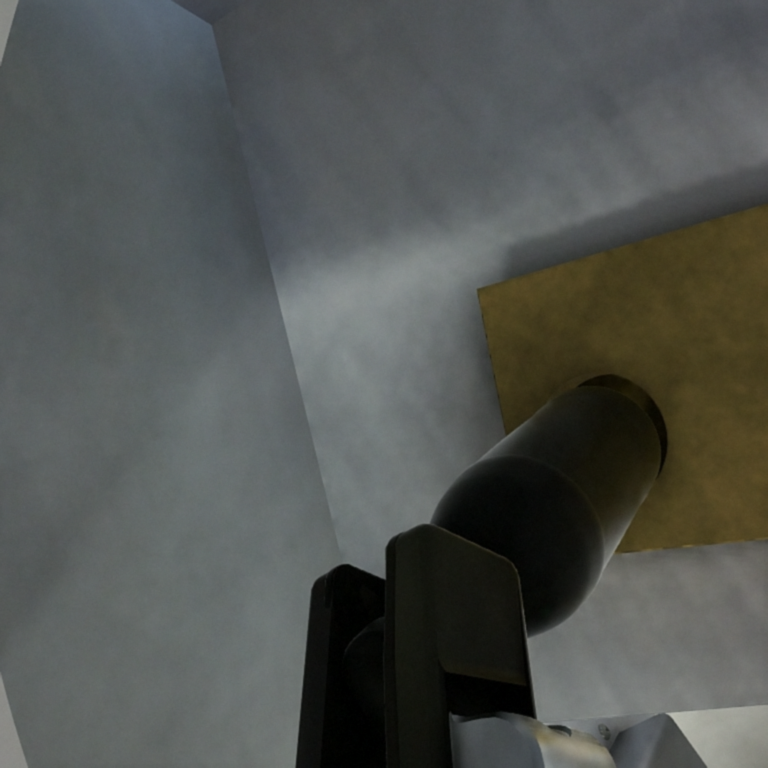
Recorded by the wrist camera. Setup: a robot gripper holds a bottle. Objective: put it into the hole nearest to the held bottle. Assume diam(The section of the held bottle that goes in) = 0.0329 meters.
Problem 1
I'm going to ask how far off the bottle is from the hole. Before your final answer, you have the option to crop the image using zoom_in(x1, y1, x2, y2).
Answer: zoom_in(430, 320, 690, 580)
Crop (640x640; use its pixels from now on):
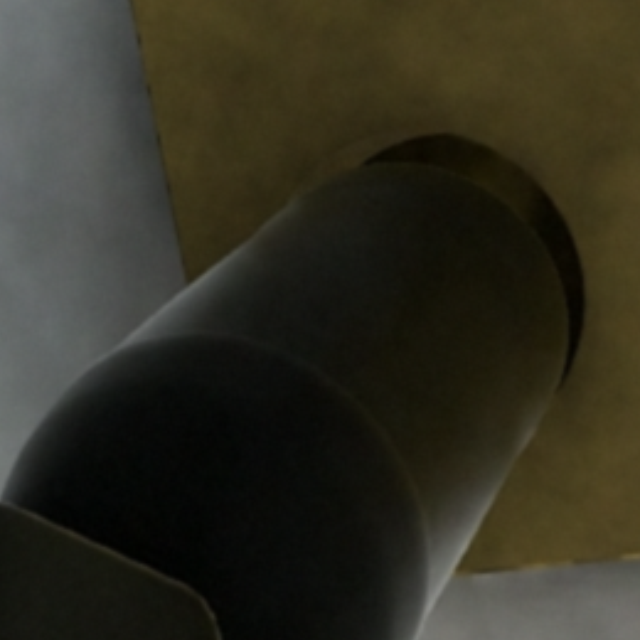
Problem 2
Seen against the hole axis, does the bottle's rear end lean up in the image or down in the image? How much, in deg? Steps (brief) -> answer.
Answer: Leading end at (411, 309)
50 mm back along its center line: (250, 498)
If it were straight, that would be at (263, 352)
The difference has a component of 150.0 px down in the image
At about 12.5 px/mm, that's 150.0 / 12.5 = 12.0 mm
Its rear end leans asin(12.0 / 50) = 14° that way, so its leading end points up in the image
Answer: 14 deg down
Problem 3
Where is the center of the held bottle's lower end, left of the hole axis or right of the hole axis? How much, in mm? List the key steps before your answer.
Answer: Leading end at (411, 309), hole at (417, 292)
Gap along the axis ≈ 8.9 mm
Pushed straight in, it lands at (430, 303)
Its miss has a component of 13.5 px right
Scale that way ≈ 9.43 px/mm
Offset = 13.5 / 9.43 = 1.4 mm
Answer: 1.4 mm right
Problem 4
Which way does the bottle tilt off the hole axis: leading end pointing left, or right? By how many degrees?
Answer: 2 deg right
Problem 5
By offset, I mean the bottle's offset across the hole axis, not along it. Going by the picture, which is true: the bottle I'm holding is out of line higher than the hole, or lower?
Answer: lower
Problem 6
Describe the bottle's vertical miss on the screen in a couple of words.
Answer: Too far down
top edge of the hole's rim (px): (416, 130)
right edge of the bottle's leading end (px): (574, 317)
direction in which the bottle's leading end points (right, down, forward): [0.50, -0.24, 0.83]
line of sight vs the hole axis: 13 deg
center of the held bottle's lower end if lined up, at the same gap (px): (397, 297)
